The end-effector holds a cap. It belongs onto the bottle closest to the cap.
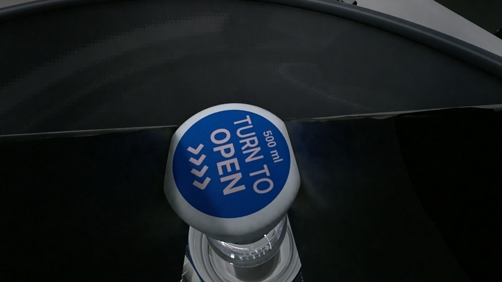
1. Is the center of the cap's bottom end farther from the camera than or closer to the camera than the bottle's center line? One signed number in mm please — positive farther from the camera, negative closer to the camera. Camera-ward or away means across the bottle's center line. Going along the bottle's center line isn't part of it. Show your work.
Lower end at (237, 181), bottle at (243, 205)
Gap along the axis ≈ 10.2 mm
Pushed straight on, it lands at (239, 192)
Its miss has a component of 14.2 px farther from the camera
Scale that way ≈ 3.15 px/mm
Offset = 14.2 / 3.15 = 4.5 mm
=> +4.5

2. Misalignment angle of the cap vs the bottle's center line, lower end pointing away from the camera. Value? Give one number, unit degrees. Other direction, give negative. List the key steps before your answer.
Lower end at (237, 181)
10 mm back along its center line: (234, 167)
If it were straight, that would be at (233, 166)
The difference has a component of 1.8 px closer to the camera
At about 3.85 px/mm, that's 1.8 / 3.85 = 0.5 mm
Its back end leans asin(0.5 / 10) = 3° that way, so its lower end points farther from the camera
=> +3

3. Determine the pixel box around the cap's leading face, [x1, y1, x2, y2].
[181, 133, 292, 243]

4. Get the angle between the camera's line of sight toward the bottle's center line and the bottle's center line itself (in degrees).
14

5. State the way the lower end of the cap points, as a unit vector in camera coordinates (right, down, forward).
[0.01, 0.48, 0.88]
